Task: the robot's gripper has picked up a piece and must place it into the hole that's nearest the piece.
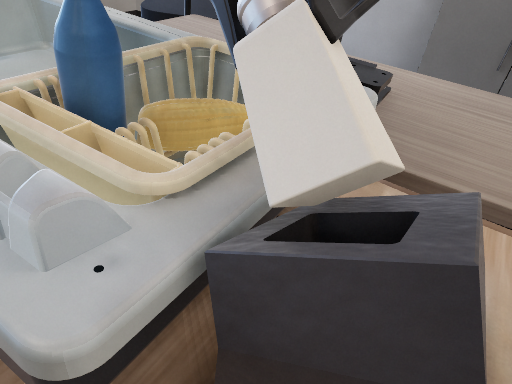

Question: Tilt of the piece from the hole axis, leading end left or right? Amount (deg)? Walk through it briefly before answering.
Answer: Leading end at (341, 189)
50 mm back along its center line: (290, 53)
If it were straight, that would be at (325, 27)
The difference has a component of 38.6 px left
At about 3.15 px/mm, that's 38.6 / 3.15 = 12.3 mm
Its tail end leans asin(12.3 / 50) = 14° that way, so its leading end points right
Answer: right, 14 deg

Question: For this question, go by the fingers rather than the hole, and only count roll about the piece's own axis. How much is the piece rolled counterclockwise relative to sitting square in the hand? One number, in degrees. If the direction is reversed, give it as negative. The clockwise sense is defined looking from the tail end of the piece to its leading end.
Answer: 3

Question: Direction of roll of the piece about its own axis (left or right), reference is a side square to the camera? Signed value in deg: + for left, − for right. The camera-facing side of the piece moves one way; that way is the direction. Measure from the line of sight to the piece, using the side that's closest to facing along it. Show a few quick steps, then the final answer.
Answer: Across its leading end, its midline runs from (293, 208) to (396, 168)
Square to the camera, that would run from (288, 208) to (397, 170)
So it's rolled about 18° left
Answer: 18

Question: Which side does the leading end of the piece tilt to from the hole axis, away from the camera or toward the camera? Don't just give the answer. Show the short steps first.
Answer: If it were straight, the piece would be seen about 82° from end-on
It's seen about 96° from end-on
Its tail end leans 96 - 82 = 14° away from the camera, so its leading end points toward the camera
Answer: toward

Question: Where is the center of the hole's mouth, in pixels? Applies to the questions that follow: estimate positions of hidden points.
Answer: (344, 225)

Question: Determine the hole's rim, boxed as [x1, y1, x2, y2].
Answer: [259, 211, 420, 244]

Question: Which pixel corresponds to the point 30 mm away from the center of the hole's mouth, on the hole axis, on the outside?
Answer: (335, 132)

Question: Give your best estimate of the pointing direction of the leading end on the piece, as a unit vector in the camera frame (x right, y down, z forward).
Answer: [0.31, 0.94, -0.17]

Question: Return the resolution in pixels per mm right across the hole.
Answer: 3.2

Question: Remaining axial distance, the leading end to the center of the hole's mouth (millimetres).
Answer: 11.6 mm

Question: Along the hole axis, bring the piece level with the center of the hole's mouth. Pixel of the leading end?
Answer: (345, 225)

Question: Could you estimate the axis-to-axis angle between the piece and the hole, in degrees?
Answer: 20 deg
